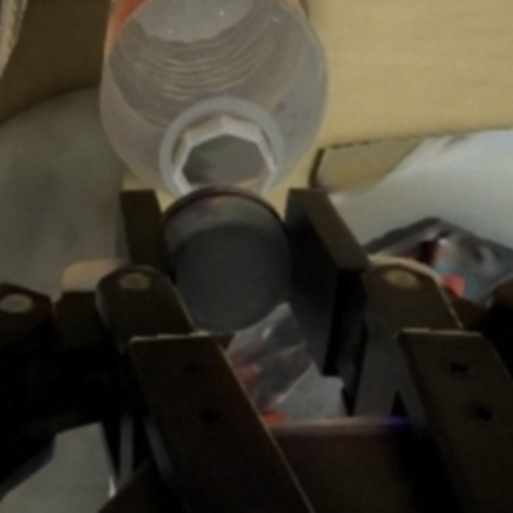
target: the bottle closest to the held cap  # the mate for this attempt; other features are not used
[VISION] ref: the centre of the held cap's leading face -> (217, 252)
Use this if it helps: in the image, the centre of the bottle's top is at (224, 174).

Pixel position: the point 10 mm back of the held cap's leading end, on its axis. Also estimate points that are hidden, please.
(225, 276)

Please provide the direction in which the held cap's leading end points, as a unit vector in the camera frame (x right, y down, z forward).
[-0.05, -0.46, 0.88]

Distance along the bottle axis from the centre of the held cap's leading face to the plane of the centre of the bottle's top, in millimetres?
34.9 mm

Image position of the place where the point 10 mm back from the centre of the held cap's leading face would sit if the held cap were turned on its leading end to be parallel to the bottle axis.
(221, 280)

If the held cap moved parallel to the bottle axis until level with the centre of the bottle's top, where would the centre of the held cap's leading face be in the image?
(205, 174)

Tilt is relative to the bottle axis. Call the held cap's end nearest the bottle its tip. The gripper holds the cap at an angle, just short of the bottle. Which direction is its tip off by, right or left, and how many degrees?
Left, 6 degrees

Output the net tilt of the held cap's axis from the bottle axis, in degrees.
7 deg
